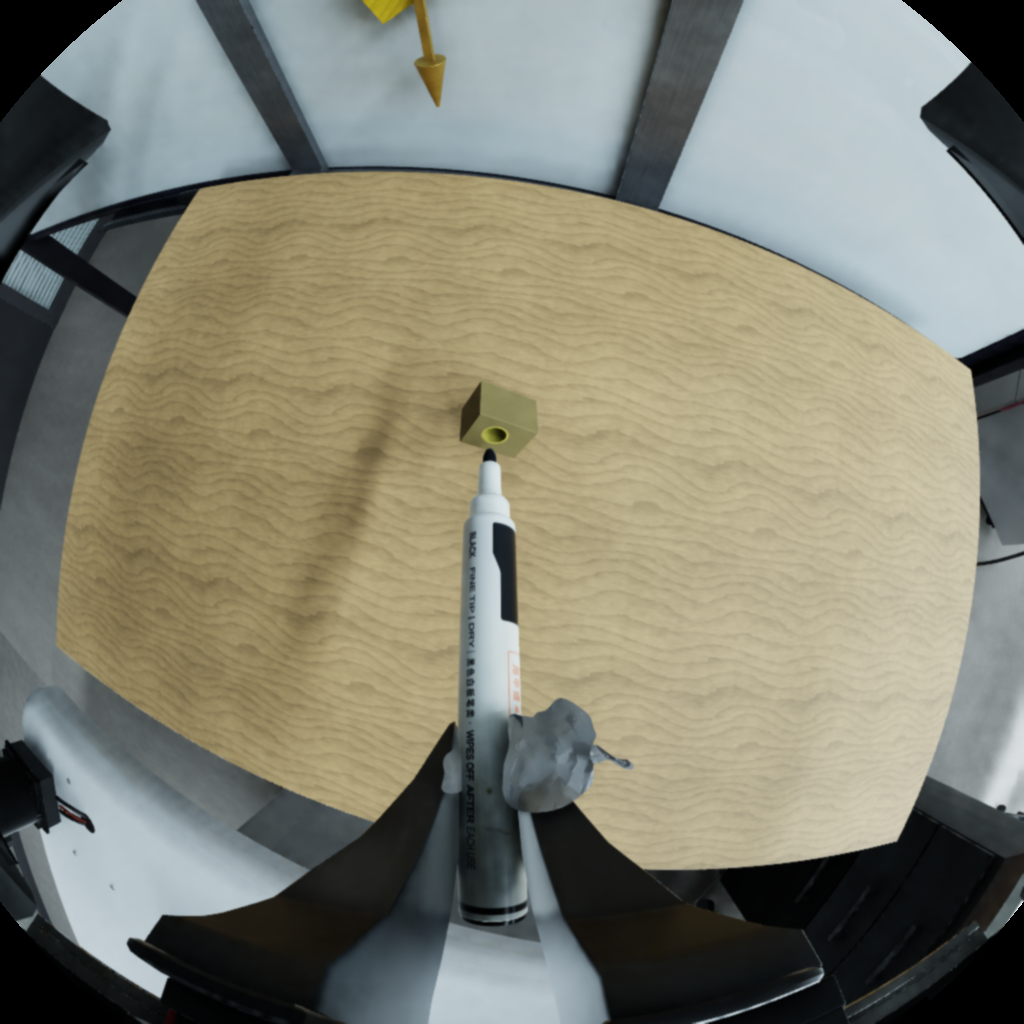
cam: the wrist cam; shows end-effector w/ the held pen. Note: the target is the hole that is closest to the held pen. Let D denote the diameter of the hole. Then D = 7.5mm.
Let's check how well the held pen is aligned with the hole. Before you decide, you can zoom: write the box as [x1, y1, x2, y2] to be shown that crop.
[390, 370, 530, 510]
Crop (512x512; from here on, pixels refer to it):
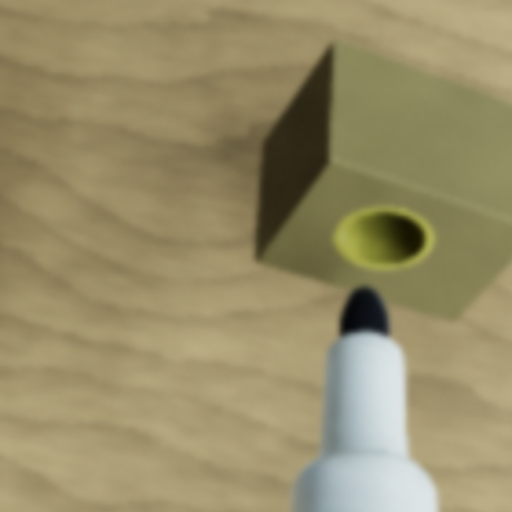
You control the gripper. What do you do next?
Tilt the held pen's rear end 3 degrees away from the camera, pivoting on its leading end. Shift the held pen 1.6 mm right. Then guide it straight in.
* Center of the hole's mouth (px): (383, 239)
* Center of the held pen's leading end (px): (365, 290)
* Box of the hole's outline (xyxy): [341, 212, 426, 264]
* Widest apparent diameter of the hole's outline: 85 px
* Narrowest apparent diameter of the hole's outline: 52 px
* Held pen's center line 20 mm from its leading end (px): (363, 484)
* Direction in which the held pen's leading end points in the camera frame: [-0.02, -0.85, 0.53]
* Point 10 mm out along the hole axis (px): (382, 330)
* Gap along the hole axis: 5.9 mm
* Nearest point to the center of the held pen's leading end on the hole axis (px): (383, 292)
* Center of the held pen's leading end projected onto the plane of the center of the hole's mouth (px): (366, 236)
